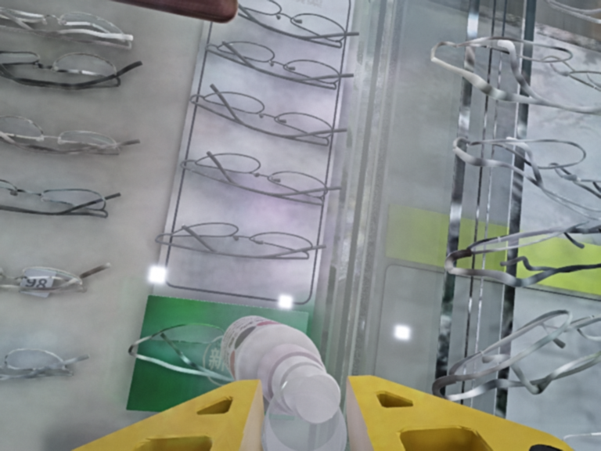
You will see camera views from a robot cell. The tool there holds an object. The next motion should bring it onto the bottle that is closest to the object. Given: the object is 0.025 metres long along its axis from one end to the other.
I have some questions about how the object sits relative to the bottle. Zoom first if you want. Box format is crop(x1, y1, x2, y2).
crop(230, 281, 400, 451)
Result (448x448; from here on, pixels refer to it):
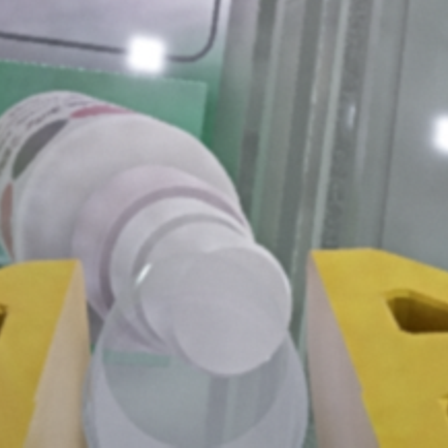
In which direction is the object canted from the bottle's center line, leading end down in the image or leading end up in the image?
down
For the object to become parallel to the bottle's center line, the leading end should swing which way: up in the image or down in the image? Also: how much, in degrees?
up, 5°
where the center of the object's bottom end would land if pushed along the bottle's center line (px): (180, 333)
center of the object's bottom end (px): (195, 348)
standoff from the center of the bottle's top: 5.8 mm
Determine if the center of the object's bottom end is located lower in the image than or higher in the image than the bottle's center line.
lower
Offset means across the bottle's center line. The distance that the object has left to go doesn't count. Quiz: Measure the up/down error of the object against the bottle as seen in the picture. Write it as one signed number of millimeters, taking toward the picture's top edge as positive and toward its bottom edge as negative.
-1.9 mm
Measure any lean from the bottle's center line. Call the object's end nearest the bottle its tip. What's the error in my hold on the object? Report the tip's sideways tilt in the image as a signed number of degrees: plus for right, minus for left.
14°
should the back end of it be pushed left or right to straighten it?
right
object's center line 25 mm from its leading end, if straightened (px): (281, 436)
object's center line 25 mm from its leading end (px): (195, 407)
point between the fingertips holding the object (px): (189, 308)
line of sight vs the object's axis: 9°
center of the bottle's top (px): (231, 309)
